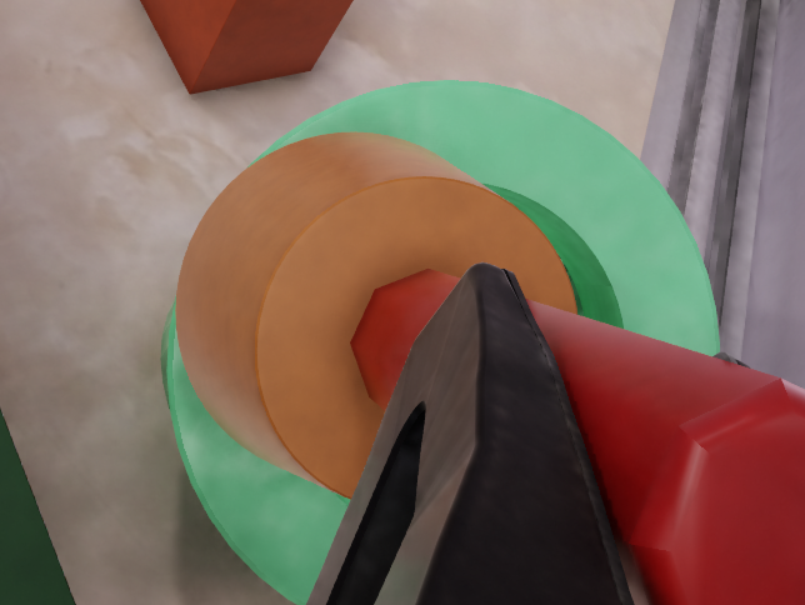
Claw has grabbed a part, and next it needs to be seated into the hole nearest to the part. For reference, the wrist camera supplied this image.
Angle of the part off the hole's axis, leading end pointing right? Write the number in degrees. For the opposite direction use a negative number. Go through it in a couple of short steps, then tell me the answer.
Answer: Leading end at (354, 304)
50 mm back along its center line: (420, 341)
If it were straight, that would be at (381, 317)
The difference has a component of 40.4 px right
At about 6.89 px/mm, that's 40.4 / 6.89 = 5.9 mm
Its back end leans asin(5.9 / 50) = 7° that way, so its leading end points left
Final answer: -7

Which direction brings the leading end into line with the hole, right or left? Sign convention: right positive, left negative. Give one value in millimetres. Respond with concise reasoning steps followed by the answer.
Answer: Leading end at (354, 304), hole at (456, 357)
Gap along the axis ≈ 4.6 mm
Pushed straight in, it lands at (352, 304)
Its miss has a component of 104.3 px left
Scale that way ≈ 5.26 px/mm
Offset = 104.3 / 5.26 = 19.8 mm
Final answer: 19.8

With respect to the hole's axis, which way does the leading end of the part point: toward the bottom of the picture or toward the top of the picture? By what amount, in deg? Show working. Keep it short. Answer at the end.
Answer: Leading end at (354, 304)
50 mm back along its center line: (420, 341)
If it were straight, that would be at (381, 317)
The difference has a component of 25.3 px toward the bottom of the picture
At about 6.97 px/mm, that's 25.3 / 6.97 = 3.6 mm
Its back end leans asin(3.6 / 50) = 4° that way, so its leading end points toward the top of the picture
Final answer: 4° up

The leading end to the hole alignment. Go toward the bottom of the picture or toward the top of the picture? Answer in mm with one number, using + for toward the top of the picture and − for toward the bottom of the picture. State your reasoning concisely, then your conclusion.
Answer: Leading end at (354, 304), hole at (456, 357)
Gap along the axis ≈ 4.6 mm
Pushed straight in, it lands at (352, 304)
Its miss has a component of 54.3 px toward the top of the picture
Scale that way ≈ 5.32 px/mm
Offset = 54.3 / 5.32 = 10.2 mm
Final answer: -10.2
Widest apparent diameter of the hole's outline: 358 px
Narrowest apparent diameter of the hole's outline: 346 px
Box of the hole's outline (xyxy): [277, 181, 625, 538]
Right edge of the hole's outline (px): (626, 354)
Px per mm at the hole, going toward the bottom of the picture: 5.3
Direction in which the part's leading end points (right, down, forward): [-0.31, 0.01, 0.95]
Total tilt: 8°
